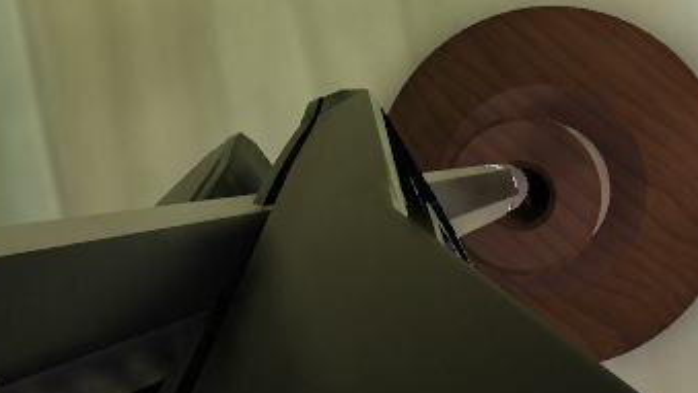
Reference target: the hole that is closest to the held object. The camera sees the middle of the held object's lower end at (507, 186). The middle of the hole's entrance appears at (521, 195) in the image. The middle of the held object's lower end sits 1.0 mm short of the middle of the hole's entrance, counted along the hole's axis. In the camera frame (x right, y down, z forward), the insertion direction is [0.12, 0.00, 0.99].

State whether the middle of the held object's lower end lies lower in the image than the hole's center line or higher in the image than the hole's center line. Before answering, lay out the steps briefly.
Leading end at (507, 186), hole at (521, 195)
Gap along the axis ≈ 1.0 mm
Pushed straight in, it lands at (508, 186)
Its miss has a component of 9.5 px toward the top of the picture
Scale that way ≈ 6.18 px/mm
Offset = 9.5 / 6.18 = 1.5 mm
Answer: higher
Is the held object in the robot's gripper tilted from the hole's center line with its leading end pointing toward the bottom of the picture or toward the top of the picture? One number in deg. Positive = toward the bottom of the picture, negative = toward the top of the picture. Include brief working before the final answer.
Leading end at (507, 186)
50 mm back along its center line: (463, 199)
If it were straight, that would be at (461, 196)
The difference has a component of 2.8 px toward the bottom of the picture
At about 8.1 px/mm, that's 2.8 / 8.1 = 0.3 mm
Its tail end leans asin(0.3 / 50) = 0° that way
Answer: 0
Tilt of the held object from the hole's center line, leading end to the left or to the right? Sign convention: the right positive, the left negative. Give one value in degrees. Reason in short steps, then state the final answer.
Leading end at (507, 186)
50 mm back along its center line: (463, 199)
If it were straight, that would be at (461, 196)
The difference has a component of 1.4 px to the right
At about 8.02 px/mm, that's 1.4 / 8.02 = 0.2 mm
Its tail end leans asin(0.2 / 50) = 0° that way
Answer: 0
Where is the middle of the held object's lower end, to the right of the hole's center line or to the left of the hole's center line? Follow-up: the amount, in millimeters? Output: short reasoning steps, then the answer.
Leading end at (507, 186), hole at (521, 195)
Gap along the axis ≈ 1.0 mm
Pushed straight in, it lands at (508, 186)
Its miss has a component of 12.6 px to the left
Scale that way ≈ 6.15 px/mm
Offset = 12.6 / 6.15 = 2.0 mm
Answer: left, 2.0 mm
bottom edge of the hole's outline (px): (521, 227)
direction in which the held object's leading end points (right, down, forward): [0.12, -0.01, 0.99]
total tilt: 0°
